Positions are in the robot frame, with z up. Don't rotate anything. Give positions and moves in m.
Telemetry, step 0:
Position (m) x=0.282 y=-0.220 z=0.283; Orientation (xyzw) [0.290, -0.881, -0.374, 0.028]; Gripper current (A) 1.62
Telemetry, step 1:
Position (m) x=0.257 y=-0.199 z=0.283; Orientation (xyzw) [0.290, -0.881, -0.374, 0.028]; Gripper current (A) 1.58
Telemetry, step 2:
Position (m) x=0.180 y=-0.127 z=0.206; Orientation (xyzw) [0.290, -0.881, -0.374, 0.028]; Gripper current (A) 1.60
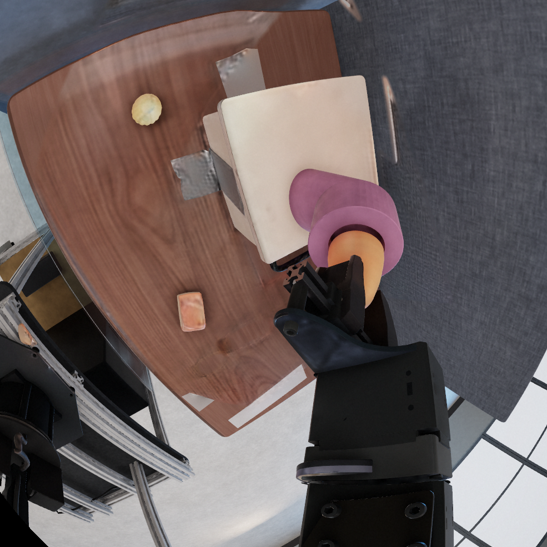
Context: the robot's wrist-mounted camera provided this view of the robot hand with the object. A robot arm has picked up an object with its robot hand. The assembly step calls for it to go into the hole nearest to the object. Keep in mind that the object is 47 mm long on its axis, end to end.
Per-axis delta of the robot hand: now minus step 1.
x=-0.077 y=0.072 z=-0.077

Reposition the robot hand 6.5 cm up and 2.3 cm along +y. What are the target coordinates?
x=0.180 y=-0.104 z=0.271

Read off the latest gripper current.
1.60 A
